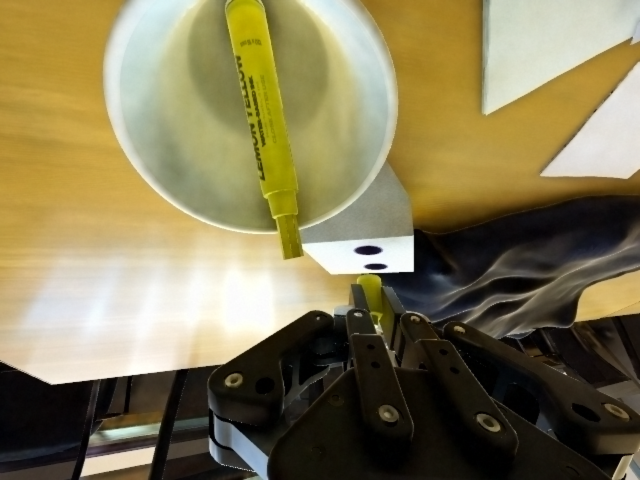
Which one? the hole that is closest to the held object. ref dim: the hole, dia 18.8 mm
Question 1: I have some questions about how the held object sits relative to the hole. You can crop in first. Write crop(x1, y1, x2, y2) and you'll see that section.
crop(320, 220, 440, 340)
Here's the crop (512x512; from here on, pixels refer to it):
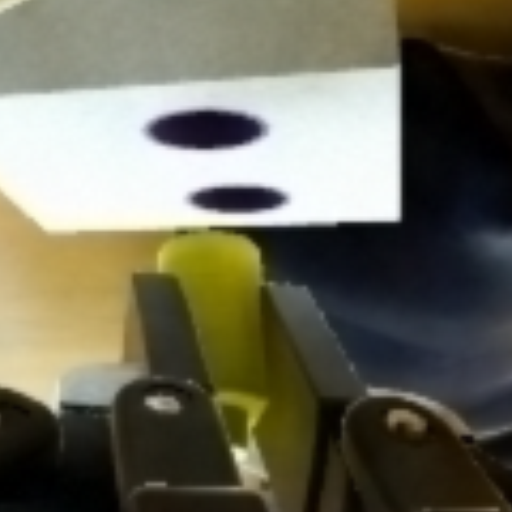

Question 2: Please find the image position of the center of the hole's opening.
(205, 130)

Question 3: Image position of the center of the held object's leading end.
(209, 254)

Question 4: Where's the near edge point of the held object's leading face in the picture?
(208, 230)

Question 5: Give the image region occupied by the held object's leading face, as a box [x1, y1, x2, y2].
[159, 230, 259, 277]

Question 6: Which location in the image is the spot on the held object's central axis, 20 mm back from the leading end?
(213, 374)

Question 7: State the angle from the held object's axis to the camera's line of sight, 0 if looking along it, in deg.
62 degrees

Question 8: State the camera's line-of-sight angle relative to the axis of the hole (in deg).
70 degrees

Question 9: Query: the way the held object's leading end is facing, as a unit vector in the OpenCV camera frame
[0.08, -0.80, 0.59]

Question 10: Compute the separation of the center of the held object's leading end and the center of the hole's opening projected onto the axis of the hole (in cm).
2.2 cm

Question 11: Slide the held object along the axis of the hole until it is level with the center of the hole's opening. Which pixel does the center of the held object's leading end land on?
(206, 127)

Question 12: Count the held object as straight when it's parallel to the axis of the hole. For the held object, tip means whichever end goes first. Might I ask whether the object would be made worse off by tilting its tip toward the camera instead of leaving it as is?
No

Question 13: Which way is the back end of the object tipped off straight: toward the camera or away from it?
The back end is tipped toward the camera.

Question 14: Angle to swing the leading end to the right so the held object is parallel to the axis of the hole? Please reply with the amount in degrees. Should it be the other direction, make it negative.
1
